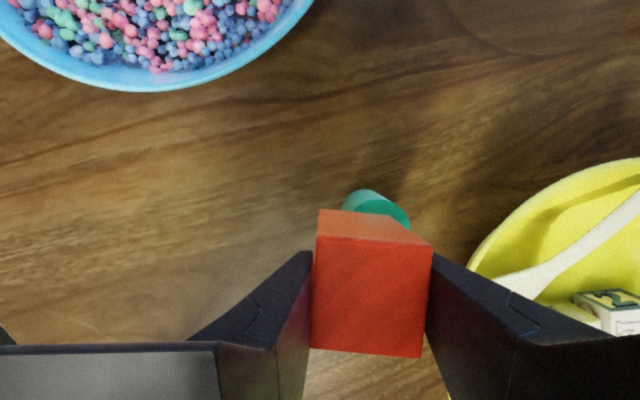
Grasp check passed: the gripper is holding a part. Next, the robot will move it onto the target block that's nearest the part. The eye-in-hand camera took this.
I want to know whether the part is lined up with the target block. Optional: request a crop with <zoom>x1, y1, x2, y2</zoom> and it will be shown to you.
<zoom>230, 110, 470, 350</zoom>
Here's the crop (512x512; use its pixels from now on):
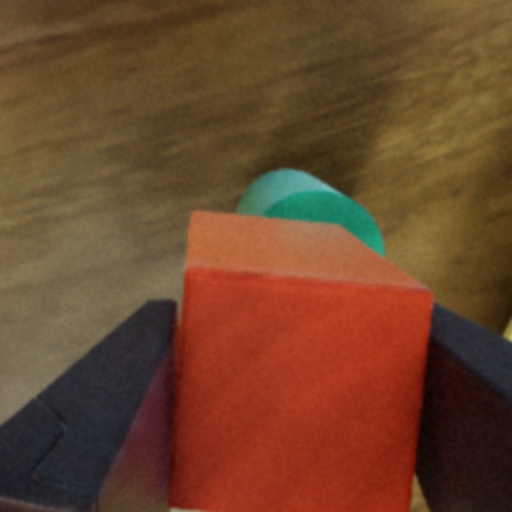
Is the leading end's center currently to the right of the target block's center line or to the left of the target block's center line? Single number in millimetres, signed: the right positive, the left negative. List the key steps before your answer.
Leading end at x=260, y=292, target block at x=315, y=257
Gap along the axis ≈ 12.8 mm
Pushed straight on, it lands at x=255, y=279
Its miss has a component of 60.2 px to the left
Scale that way ≈ 4.81 px/mm
Offset = 60.2 / 4.81 = 12.5 mm
=> -12.5
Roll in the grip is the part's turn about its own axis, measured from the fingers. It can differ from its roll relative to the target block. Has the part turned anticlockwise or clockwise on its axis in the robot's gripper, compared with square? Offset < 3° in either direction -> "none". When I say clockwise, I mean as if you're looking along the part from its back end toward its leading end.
clockwise
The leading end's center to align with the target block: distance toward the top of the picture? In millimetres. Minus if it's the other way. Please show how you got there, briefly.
Leading end at x=260, y=292, target block at x=315, y=257
Gap along the axis ≈ 12.8 mm
Pushed straight on, it lands at x=255, y=279
Its miss has a component of 21.5 px toward the bottom of the picture
Scale that way ≈ 4.75 px/mm
Offset = 21.5 / 4.75 = 4.5 mm
=> 4.5
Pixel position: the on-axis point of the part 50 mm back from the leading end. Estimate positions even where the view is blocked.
x=290, y=372
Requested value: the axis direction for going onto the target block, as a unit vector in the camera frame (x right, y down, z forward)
[0.01, -0.09, 1.00]
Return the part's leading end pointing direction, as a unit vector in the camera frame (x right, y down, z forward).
[0.01, -0.08, 1.00]
